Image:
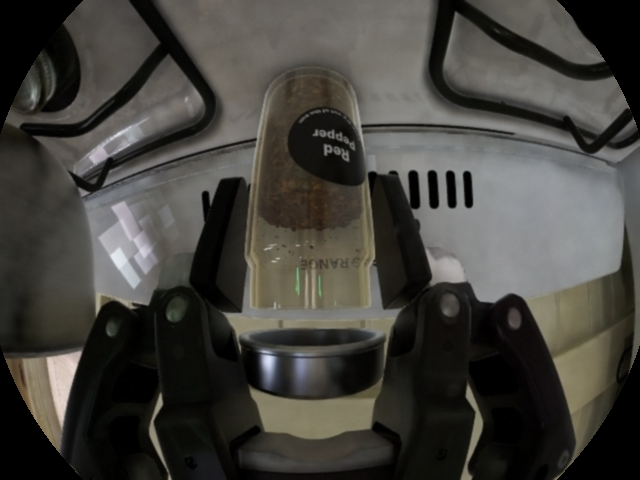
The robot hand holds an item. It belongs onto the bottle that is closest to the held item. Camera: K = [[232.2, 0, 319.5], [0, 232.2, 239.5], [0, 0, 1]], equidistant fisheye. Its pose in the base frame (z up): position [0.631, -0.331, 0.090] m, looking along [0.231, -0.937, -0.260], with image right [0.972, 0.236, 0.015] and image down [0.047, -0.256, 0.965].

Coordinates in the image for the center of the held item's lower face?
(312, 334)
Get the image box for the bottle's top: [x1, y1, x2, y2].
[250, 306, 370, 310]
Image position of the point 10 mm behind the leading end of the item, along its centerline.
(312, 364)
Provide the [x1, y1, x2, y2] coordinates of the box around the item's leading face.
[238, 327, 386, 347]
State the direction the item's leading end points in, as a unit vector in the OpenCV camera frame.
[-0.02, -0.96, 0.27]
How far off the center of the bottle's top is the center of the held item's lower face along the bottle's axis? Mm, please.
8.4 mm
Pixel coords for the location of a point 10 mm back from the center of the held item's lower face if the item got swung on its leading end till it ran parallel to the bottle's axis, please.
(312, 364)
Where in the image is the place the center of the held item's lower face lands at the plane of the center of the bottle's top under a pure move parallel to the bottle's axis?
(311, 308)
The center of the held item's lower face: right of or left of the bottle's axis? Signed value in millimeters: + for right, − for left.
0.5
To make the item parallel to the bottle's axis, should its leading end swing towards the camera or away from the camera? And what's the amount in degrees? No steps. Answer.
Towards, 1°
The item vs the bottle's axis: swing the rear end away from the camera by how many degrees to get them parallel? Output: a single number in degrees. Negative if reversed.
1
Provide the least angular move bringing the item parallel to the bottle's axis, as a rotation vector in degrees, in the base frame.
[1, 0, 0]
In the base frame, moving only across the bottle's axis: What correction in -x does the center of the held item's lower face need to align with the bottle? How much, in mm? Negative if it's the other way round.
0.1
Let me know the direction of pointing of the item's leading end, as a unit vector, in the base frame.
[0.00, -0.01, -1.00]
